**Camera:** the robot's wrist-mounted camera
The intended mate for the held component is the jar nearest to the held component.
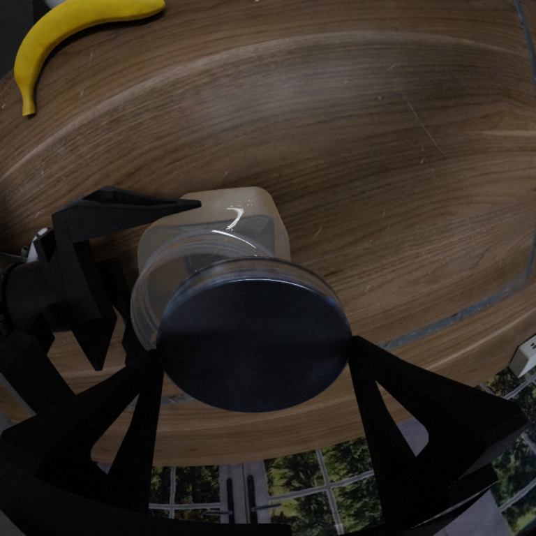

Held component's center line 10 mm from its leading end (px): (254, 354)
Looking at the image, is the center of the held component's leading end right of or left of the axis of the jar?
Right
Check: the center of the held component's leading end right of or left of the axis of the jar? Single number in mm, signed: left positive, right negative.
-21
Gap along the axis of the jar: 2 mm
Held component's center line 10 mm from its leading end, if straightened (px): (254, 354)
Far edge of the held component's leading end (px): (247, 392)
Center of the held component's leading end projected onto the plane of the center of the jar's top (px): (254, 336)
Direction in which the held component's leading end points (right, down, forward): [-0.06, -0.47, 0.88]
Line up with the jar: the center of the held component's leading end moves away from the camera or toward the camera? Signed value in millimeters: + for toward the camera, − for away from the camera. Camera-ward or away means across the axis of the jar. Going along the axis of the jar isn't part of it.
3
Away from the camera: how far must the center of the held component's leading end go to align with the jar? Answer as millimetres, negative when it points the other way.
-3
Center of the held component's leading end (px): (254, 339)
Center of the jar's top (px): (210, 329)
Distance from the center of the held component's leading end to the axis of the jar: 21 mm
